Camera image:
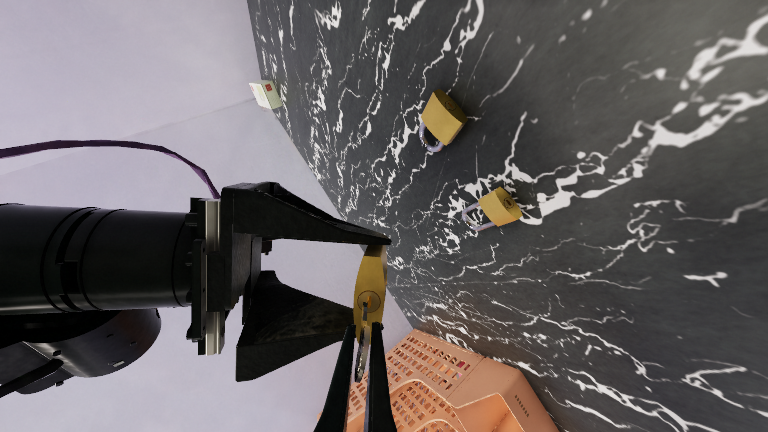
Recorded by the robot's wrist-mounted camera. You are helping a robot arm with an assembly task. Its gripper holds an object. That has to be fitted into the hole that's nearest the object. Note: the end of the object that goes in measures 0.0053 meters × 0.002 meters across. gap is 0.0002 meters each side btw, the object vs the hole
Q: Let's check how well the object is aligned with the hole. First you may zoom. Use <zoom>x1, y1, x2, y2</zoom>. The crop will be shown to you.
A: <zoom>310, 260, 410, 360</zoom>
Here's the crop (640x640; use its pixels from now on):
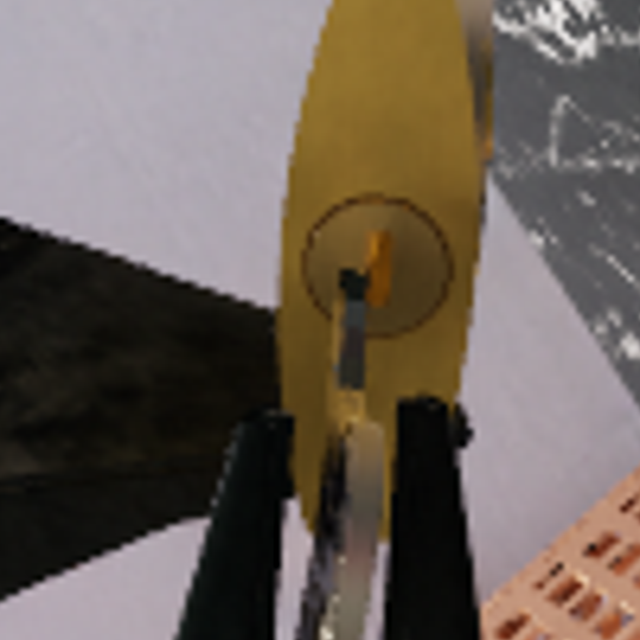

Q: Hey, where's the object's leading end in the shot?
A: [351, 279]

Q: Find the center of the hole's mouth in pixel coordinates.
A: [376, 268]

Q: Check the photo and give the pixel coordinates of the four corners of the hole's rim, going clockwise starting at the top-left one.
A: [364, 229], [394, 231], [389, 307], [359, 304]

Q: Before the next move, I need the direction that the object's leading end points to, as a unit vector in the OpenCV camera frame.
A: [-0.04, -0.24, 0.97]

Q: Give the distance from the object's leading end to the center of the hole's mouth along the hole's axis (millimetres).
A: 3.0 mm

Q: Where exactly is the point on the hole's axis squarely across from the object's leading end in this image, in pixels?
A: [373, 285]

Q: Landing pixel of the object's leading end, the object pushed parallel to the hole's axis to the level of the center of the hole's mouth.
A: [356, 262]

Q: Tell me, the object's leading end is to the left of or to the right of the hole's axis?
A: left

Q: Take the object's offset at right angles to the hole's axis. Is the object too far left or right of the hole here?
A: left

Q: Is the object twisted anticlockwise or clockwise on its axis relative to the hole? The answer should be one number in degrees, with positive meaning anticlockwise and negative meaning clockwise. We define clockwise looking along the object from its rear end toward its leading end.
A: -7.3

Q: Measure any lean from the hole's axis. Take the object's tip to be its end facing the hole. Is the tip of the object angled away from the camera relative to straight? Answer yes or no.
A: no
